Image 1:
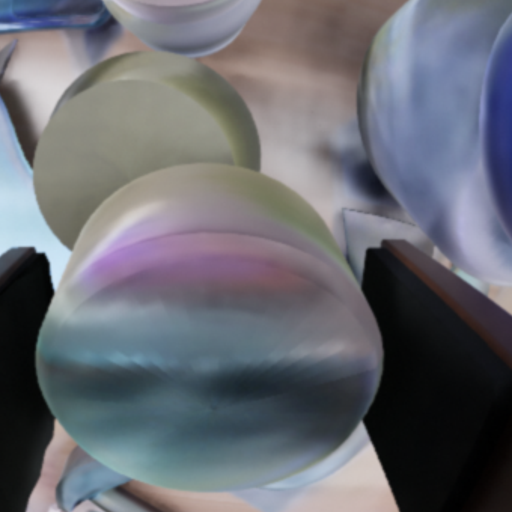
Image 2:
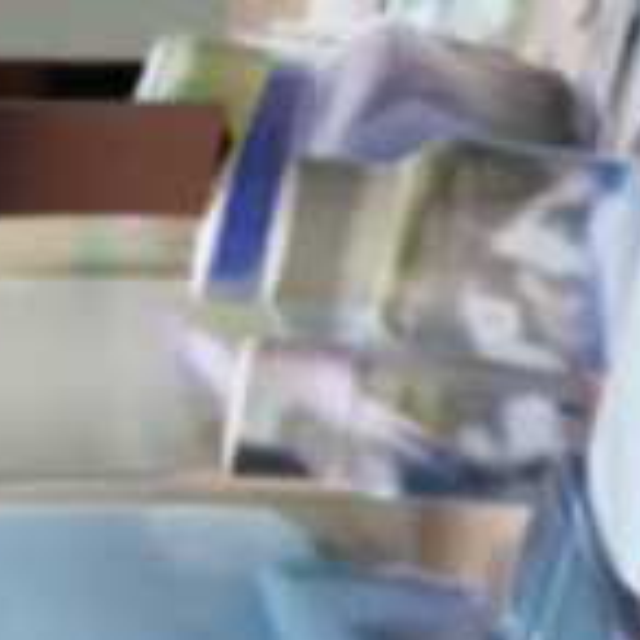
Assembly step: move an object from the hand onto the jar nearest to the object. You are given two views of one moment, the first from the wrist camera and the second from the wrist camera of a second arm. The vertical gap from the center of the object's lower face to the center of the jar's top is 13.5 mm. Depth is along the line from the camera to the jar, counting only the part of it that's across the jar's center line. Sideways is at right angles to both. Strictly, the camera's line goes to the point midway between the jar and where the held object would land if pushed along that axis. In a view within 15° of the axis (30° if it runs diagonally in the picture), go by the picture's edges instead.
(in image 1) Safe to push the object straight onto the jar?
Not yet. Swing the object's rear end 2.5° to the left and 9.5° nearer to the camera, pivoting on its leading end. Move the object 18 mm to the left and 15 mm nearer to the camera. Then guide it straight on.
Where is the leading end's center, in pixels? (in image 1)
(207, 304)
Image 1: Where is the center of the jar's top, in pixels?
(131, 180)
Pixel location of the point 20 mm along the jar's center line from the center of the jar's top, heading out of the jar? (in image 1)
(110, 205)
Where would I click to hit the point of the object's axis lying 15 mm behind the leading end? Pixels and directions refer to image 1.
(209, 367)
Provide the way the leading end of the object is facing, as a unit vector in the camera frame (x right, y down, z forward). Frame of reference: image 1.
[0.03, -0.53, 0.85]
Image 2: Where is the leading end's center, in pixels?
(230, 141)
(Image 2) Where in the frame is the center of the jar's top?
(279, 228)
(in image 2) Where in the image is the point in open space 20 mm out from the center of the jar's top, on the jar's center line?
(187, 224)
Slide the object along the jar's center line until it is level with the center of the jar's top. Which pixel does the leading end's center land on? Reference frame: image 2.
(292, 144)
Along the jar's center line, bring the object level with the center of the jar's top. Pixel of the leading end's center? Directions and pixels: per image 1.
(206, 273)
